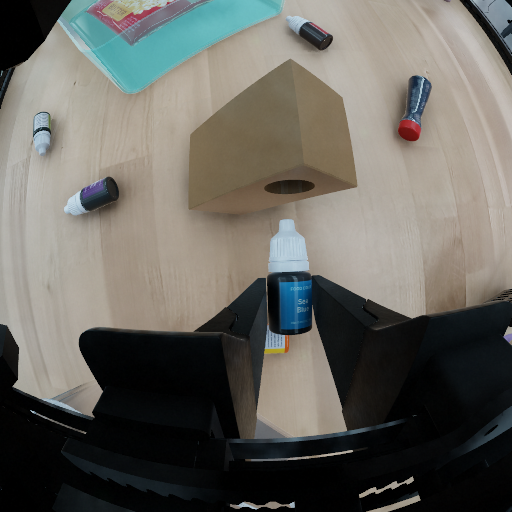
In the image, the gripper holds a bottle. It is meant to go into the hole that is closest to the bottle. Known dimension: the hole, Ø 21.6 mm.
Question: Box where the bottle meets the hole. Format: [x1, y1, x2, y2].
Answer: [170, 140, 430, 400]
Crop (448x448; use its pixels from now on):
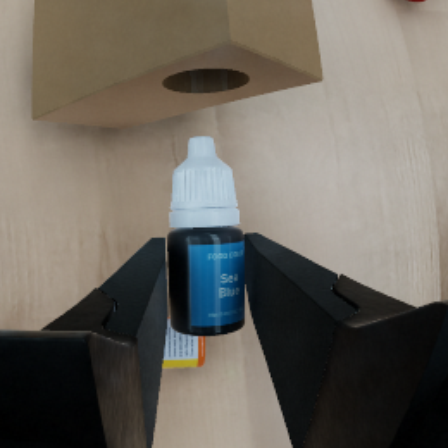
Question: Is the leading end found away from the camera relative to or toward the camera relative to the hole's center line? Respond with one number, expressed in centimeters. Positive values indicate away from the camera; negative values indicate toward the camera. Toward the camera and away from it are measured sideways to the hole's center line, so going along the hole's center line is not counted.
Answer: 0.3
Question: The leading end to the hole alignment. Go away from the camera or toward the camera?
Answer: Toward
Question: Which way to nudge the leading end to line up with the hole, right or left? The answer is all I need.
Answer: Right
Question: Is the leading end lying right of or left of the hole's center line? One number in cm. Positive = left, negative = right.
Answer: 0.2
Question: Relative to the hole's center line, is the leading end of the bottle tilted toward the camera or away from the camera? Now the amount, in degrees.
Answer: Away, 0.1 deg
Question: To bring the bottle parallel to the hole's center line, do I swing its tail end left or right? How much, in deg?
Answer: 0.0 deg
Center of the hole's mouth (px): [206, 81]
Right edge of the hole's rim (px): [249, 80]
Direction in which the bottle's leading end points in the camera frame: [-0.04, -1.00, 0.02]
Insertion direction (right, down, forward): [-0.04, -1.00, 0.02]
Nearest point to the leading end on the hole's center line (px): [209, 135]
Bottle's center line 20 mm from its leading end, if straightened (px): [204, 219]
